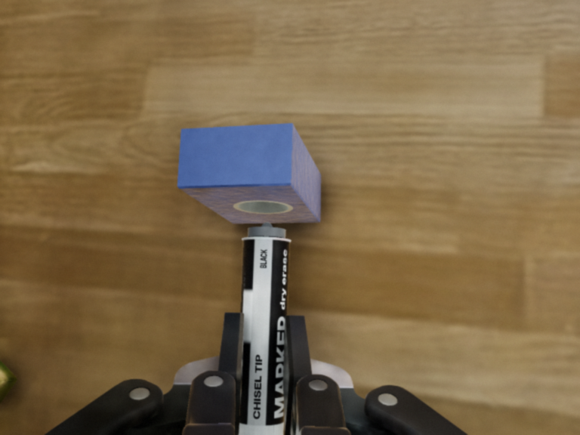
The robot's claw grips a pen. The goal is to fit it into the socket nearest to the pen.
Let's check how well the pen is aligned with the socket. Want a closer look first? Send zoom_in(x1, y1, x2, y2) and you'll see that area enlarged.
zoom_in(90, 125, 400, 435)
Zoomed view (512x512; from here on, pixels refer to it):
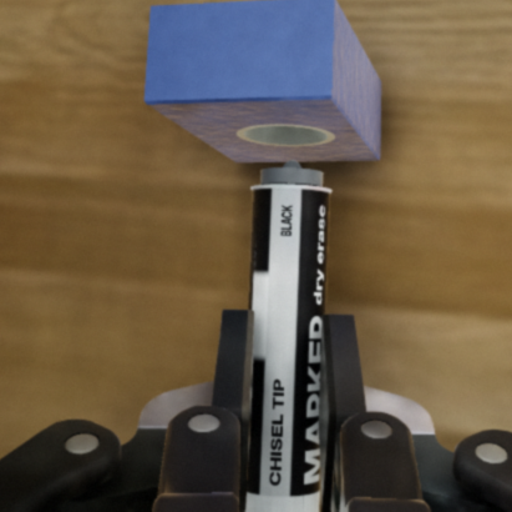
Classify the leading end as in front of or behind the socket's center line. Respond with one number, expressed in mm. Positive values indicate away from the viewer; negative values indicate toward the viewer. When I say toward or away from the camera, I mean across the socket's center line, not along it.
-6.3
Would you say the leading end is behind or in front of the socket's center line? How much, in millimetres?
6.3 mm in front
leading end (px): (292, 160)
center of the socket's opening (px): (285, 135)
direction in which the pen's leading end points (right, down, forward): [0.03, -0.99, 0.14]
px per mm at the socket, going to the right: 4.4
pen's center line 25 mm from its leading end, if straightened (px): (288, 274)
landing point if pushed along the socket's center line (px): (293, 129)
